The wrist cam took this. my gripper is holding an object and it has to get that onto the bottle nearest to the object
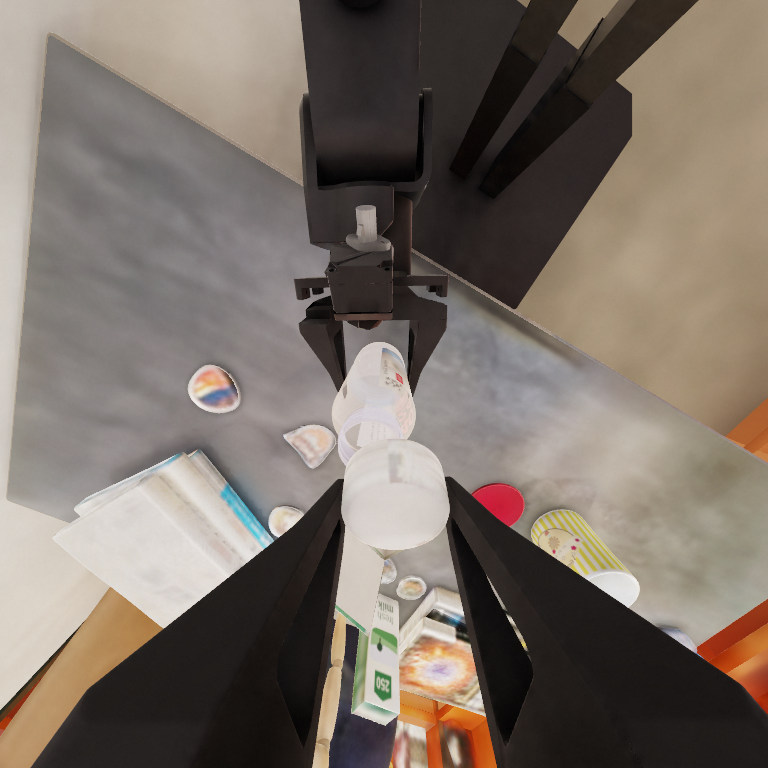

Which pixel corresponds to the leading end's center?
[393, 476]

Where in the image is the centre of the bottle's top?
[370, 449]

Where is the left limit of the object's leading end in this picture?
[345, 474]

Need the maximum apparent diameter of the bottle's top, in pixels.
65 px

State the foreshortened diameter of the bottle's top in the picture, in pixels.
56 px

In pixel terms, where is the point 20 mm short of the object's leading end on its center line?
[395, 517]

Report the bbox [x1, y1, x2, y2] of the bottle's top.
[337, 419, 402, 476]

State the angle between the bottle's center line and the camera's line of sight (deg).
32°

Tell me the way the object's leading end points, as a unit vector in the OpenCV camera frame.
[0.00, -0.42, 0.91]

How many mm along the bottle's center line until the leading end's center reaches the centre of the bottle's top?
27 mm

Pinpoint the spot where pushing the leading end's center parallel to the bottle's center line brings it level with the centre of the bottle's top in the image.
[392, 443]

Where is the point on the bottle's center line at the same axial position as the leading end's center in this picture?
[366, 482]

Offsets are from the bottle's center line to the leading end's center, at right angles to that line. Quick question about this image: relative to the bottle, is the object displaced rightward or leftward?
It's displaced rightward.

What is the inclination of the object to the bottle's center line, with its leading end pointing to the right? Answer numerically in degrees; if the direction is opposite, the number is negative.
-1

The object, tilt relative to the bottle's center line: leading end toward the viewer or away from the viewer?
Toward

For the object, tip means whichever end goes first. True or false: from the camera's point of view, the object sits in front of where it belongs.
True

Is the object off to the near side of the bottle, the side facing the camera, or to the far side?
near
